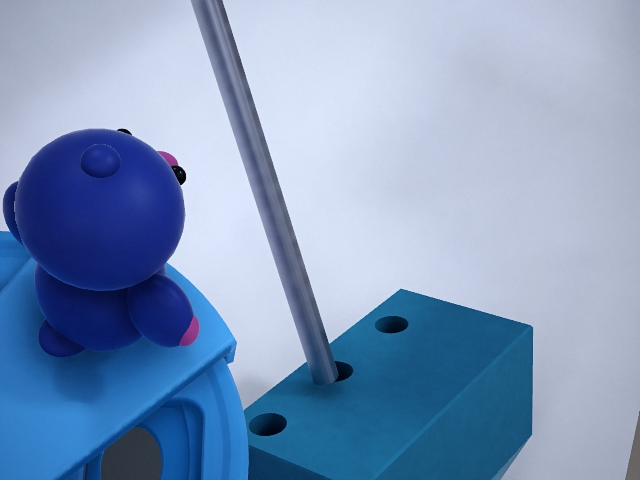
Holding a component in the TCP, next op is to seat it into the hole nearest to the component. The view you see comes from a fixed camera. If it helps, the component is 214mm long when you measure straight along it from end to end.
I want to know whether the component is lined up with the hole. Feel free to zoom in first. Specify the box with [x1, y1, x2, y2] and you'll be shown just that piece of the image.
[260, 270, 430, 440]
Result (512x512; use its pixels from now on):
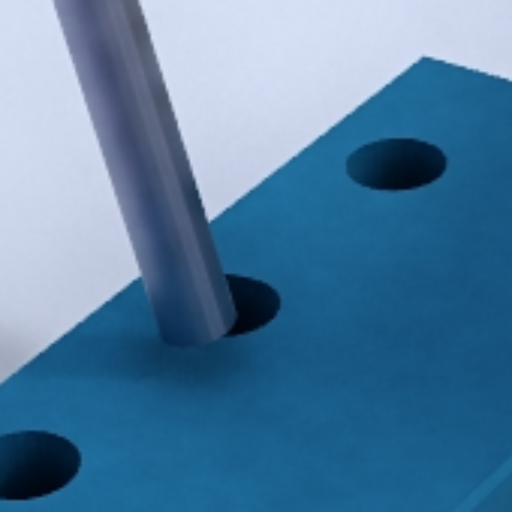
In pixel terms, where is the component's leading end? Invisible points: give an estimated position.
(199, 327)
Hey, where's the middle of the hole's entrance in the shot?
(221, 304)
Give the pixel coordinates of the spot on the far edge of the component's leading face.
(197, 305)
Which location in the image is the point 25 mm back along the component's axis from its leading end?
(120, 42)
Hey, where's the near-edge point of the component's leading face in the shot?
(200, 348)
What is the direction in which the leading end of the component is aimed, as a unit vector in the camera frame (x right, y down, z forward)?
[0.23, 0.88, 0.42]
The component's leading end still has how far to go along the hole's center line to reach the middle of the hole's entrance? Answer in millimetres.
3.1 mm
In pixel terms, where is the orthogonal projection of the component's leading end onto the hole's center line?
(218, 271)
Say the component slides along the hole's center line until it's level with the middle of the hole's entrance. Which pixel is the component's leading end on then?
(202, 361)
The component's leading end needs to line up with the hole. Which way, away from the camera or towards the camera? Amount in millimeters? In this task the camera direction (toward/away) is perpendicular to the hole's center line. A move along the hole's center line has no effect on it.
away, 7.5 mm
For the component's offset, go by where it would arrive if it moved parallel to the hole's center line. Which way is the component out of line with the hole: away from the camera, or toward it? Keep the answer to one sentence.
It is out of line toward the camera.
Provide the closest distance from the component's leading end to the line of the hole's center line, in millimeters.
7.8 mm
